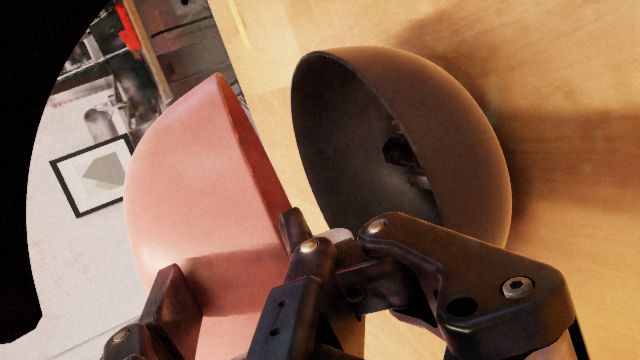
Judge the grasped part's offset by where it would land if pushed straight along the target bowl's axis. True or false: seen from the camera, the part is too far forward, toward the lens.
True
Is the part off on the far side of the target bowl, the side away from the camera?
No
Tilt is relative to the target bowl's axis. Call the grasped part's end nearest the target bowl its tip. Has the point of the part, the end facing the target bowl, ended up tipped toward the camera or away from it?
Toward the camera
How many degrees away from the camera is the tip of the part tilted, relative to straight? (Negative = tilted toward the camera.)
-16°
